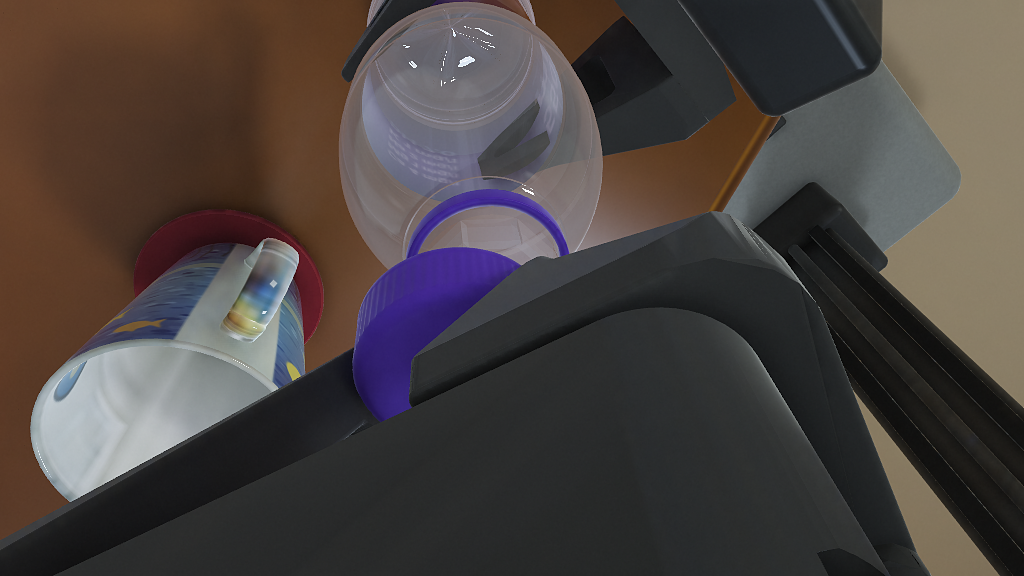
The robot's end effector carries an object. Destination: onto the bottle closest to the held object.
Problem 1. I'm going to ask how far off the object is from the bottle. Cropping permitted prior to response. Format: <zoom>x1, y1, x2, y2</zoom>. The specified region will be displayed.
<zoom>200, 140, 610, 550</zoom>
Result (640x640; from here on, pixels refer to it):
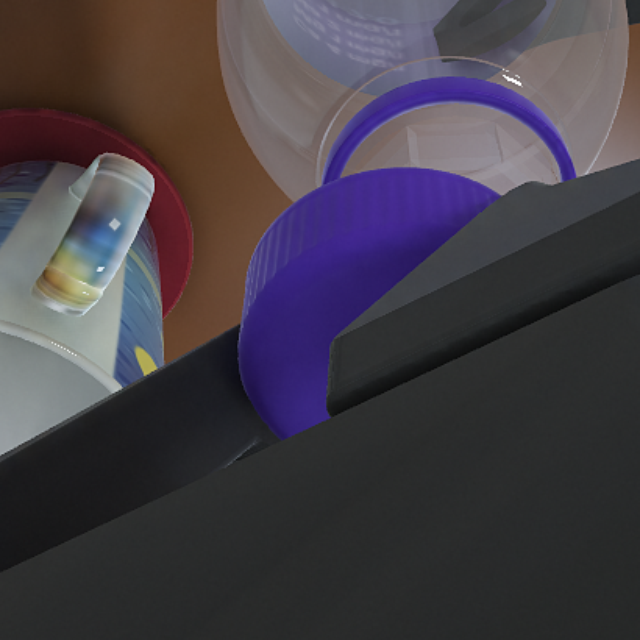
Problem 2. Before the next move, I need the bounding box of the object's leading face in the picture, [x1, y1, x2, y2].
[245, 166, 548, 401]
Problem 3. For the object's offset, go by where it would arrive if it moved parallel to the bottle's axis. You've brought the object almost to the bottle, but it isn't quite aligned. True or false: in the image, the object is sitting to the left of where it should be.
True
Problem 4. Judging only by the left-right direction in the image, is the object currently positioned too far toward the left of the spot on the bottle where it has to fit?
Yes
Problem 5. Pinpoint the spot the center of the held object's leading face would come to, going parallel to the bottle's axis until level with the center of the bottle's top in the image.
(396, 246)
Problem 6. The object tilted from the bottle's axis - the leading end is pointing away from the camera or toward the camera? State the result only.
Toward
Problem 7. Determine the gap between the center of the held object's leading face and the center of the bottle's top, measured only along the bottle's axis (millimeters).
8.8
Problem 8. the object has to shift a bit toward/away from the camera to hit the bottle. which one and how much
away, 1.8 mm
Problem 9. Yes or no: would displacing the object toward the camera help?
No
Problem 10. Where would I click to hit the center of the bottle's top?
(457, 254)
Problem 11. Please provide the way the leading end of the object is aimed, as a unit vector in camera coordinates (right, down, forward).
[-0.12, -0.59, 0.80]
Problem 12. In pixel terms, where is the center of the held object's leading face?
(399, 292)
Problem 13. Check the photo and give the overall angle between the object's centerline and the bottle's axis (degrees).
6.6
